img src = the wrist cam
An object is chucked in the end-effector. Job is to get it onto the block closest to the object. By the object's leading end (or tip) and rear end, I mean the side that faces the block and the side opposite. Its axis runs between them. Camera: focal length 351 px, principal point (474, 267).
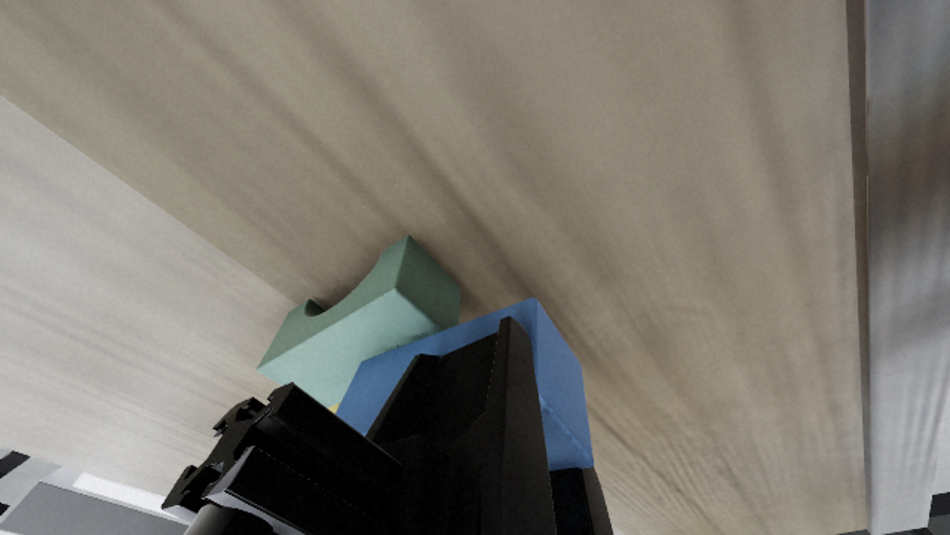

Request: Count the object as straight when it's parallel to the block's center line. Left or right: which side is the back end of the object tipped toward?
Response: Left
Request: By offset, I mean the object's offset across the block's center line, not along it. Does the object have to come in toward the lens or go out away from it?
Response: out
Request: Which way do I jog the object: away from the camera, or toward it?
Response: away
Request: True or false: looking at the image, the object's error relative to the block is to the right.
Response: True
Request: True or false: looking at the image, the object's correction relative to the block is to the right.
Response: False
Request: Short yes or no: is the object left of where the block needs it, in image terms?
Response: No
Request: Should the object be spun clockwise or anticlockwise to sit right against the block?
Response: anticlockwise
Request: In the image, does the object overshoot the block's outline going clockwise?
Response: Yes.
